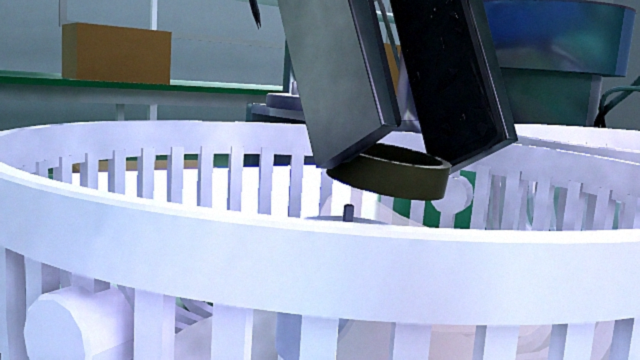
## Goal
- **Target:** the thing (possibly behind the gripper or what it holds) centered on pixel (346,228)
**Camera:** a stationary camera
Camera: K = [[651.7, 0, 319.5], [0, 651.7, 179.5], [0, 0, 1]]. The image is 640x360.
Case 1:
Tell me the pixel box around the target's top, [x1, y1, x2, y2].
[285, 215, 409, 244]

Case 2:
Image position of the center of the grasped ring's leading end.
(384, 183)

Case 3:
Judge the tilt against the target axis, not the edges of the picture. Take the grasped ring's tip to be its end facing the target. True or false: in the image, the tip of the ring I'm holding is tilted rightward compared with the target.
False

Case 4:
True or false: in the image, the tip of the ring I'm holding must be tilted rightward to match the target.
True

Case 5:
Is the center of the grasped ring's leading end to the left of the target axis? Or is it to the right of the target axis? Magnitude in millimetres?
8.0 mm right

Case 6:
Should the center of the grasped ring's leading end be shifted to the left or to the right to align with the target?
Left

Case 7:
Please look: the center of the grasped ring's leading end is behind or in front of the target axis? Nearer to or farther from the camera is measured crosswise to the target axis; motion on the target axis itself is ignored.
Behind

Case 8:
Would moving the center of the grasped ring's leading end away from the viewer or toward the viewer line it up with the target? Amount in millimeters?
4.1 mm toward

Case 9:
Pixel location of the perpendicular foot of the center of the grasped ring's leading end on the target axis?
(350, 182)

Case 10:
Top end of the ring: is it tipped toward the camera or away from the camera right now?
toward

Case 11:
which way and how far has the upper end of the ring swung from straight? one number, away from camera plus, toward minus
-2°

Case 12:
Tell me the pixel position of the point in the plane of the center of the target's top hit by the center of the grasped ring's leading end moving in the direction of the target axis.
(381, 227)

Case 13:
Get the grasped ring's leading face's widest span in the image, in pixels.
120

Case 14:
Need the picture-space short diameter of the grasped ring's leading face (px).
23
